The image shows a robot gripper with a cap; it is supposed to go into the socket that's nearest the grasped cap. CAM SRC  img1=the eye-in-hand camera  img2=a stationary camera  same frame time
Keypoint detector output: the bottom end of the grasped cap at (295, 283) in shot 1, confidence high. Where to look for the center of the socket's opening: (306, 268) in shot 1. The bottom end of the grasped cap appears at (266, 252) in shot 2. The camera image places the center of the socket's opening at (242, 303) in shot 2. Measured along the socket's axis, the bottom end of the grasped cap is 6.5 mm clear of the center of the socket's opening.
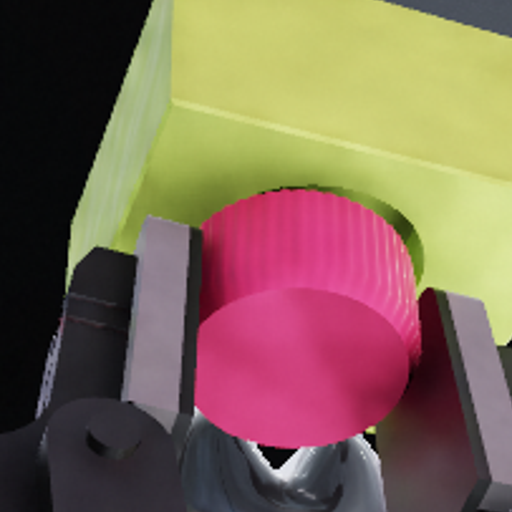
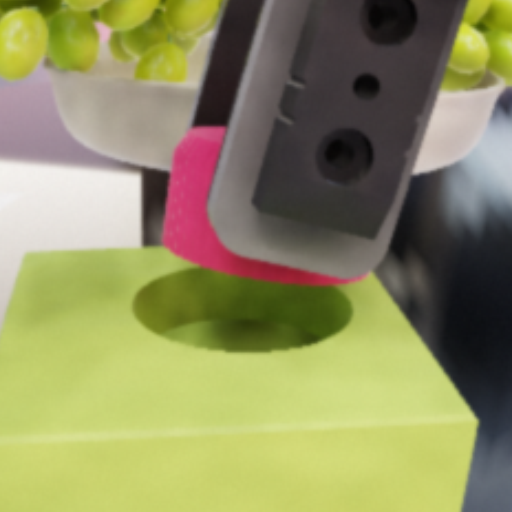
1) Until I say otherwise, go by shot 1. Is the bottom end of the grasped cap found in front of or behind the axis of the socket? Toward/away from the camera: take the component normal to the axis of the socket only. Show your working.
Shot 1: leading end at (295, 283), socket at (306, 268)
Shot 2: leading end at (266, 252), socket at (242, 303)
Let g be the gap along the axis, d the offset away from shot 1's camera, and s the offset to the right in shot 1
s ≈ -1.6 mm
In shot 1 it looks 1.8 mm out along the axis: 0.76 g + 0.65 d = 1.8
In shot 2 it looks 7.4 mm out along the axis: 0.92 g - 0.2 d - 0.34 s = 7.4
Solving: g = 6.4 mm, d = -4.7 mm
Final answer: in front
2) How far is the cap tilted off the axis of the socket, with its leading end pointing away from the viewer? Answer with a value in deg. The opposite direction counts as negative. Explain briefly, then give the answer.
Leading end at (295, 283)
10 mm back along its center line: (295, 337)
If it were straight, that would be at (298, 345)
The difference has a component of 7.1 px toward the viewer
At about 4.99 px/mm, that's 7.1 / 4.99 = 1.4 mm
Its back end leans asin(1.4 / 10) = 8° that way, so its leading end points away from the viewer
Final answer: 8
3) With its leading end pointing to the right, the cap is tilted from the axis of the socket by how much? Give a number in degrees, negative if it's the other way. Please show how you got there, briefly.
Leading end at (295, 283)
10 mm back along its center line: (295, 337)
If it were straight, that would be at (298, 345)
The difference has a component of 2.1 px to the left
At about 8.14 px/mm, that's 2.1 / 8.14 = 0.3 mm
Its back end leans asin(0.3 / 10) = 2° that way, so its leading end points to the right
Final answer: 2
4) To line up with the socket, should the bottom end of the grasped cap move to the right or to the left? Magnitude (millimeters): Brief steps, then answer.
Leading end at (295, 283), socket at (306, 268)
Gap along the axis ≈ 6.5 mm
Pushed straight in, it lands at (293, 245)
Its miss has a component of 11.9 px to the left
Scale that way ≈ 7.56 px/mm
Offset = 11.9 / 7.56 = 1.6 mm
Final answer: 1.6 mm right
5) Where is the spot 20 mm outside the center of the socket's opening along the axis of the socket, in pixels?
(313, 390)
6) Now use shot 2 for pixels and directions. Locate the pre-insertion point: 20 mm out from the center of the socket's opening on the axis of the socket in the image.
(247, 166)
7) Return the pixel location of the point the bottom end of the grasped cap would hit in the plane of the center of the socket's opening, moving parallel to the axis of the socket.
(265, 293)
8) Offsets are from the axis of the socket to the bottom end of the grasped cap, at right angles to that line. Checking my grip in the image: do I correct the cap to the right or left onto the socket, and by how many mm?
Left, 3.2 mm
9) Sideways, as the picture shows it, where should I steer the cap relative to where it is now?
Further left
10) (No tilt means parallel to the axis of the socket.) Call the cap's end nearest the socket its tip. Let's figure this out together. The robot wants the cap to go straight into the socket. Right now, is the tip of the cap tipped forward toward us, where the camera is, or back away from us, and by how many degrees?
Forward toward us, 6 degrees.
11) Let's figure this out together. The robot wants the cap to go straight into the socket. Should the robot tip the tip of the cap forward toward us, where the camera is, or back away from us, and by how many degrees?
Back away from us, 6 degrees.
